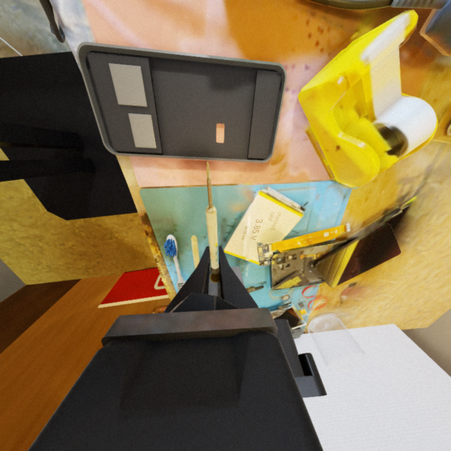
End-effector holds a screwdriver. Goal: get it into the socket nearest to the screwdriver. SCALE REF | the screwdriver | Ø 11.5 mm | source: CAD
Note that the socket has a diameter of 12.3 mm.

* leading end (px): (215, 270)
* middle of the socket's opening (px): (215, 277)
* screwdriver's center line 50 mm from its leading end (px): (213, 247)
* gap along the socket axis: 3.7 mm
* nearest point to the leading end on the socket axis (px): (215, 275)
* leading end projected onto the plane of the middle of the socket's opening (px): (215, 272)
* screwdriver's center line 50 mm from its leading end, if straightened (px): (212, 244)

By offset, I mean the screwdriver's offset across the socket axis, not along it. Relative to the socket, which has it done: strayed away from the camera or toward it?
away

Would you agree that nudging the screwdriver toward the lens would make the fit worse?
No

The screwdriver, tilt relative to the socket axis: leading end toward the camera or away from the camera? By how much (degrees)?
away, 5.0°
